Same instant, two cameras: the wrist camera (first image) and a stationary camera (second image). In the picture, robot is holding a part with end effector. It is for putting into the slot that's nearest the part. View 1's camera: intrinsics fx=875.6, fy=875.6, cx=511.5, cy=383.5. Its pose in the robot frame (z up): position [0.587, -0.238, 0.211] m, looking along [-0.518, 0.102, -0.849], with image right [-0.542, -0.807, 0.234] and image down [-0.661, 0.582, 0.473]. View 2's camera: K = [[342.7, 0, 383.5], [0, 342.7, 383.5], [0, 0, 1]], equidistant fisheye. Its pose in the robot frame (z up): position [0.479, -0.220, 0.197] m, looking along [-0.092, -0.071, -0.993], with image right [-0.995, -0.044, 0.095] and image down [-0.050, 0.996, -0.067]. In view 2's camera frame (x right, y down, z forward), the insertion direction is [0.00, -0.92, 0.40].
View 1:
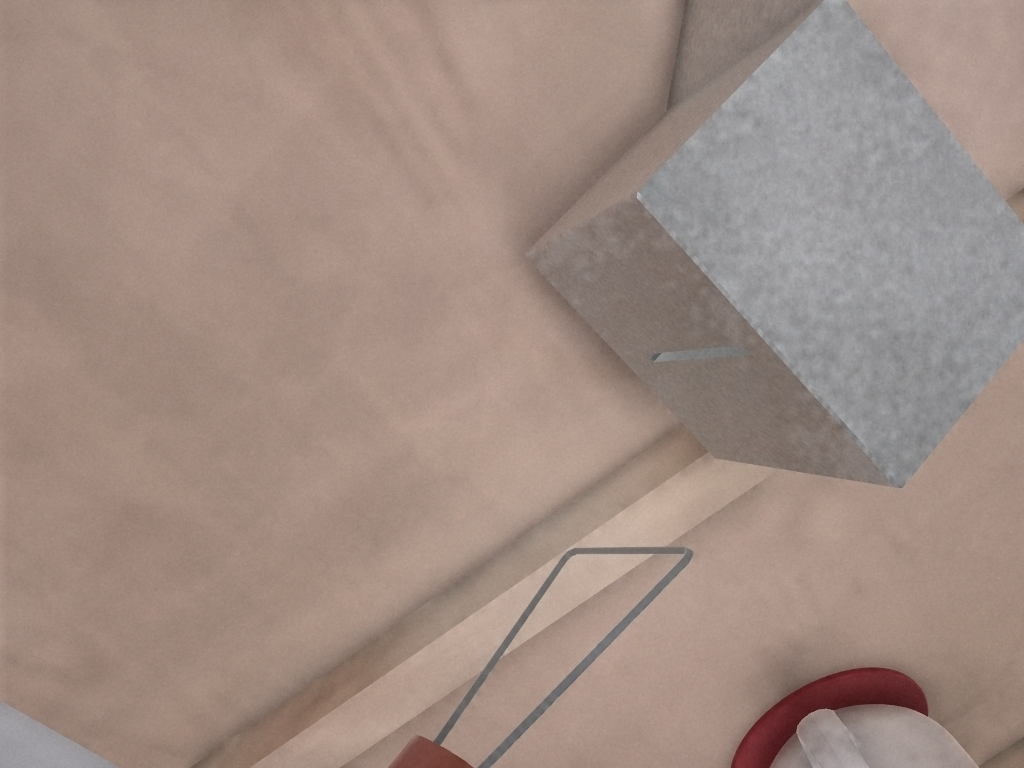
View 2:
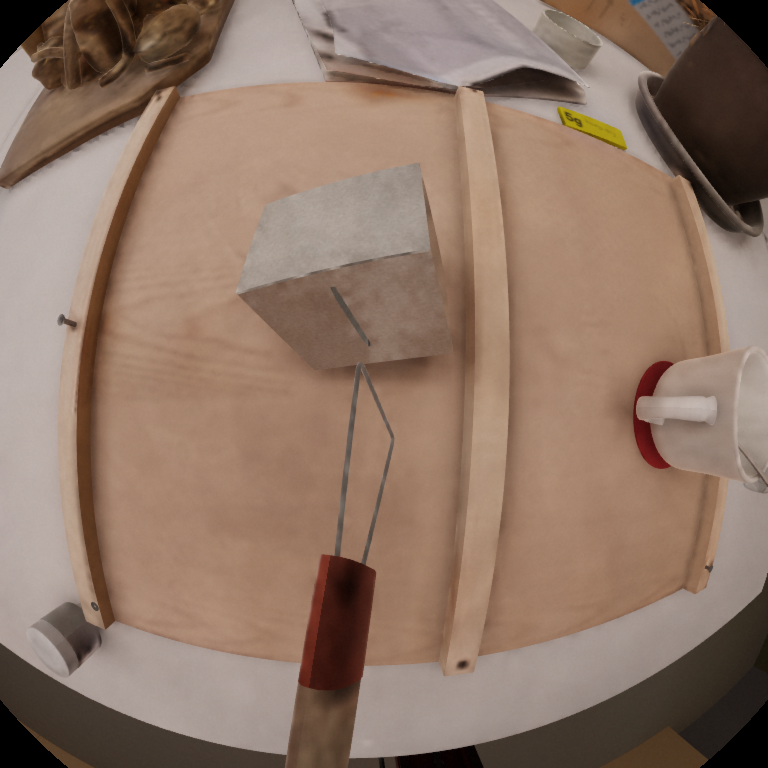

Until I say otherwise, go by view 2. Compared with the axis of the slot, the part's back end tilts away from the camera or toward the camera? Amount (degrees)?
13.6° toward
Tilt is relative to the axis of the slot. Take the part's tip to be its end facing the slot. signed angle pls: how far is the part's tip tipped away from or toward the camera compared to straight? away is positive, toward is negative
+13.6°
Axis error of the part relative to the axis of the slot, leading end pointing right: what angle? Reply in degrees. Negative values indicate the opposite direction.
+8.1
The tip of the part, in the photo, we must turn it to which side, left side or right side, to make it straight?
left
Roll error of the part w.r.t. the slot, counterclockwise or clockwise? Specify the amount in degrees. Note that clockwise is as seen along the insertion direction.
1.1° clockwise
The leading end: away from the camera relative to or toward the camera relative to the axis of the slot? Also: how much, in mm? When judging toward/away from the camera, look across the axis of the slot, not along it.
12 mm toward
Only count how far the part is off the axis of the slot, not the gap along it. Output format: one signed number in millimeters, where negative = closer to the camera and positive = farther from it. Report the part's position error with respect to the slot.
-12
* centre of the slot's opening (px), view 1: (692, 354)
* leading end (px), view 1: (627, 547)
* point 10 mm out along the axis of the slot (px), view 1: (660, 390)
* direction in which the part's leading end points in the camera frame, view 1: [0.62, -0.64, 0.44]
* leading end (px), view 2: (379, 403)
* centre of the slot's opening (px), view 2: (352, 320)
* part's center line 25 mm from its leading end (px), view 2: (366, 479)
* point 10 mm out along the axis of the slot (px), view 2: (351, 342)
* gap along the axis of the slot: 38 mm
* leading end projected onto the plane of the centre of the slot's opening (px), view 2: (380, 302)
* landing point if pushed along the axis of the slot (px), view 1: (756, 402)
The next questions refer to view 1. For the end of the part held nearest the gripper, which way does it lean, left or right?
right
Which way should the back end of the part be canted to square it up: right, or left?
It should be canted left.
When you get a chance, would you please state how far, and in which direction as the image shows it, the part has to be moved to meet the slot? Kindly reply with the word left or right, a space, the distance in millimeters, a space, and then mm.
left 15 mm
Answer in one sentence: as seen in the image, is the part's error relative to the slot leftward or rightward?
Its error is rightward.
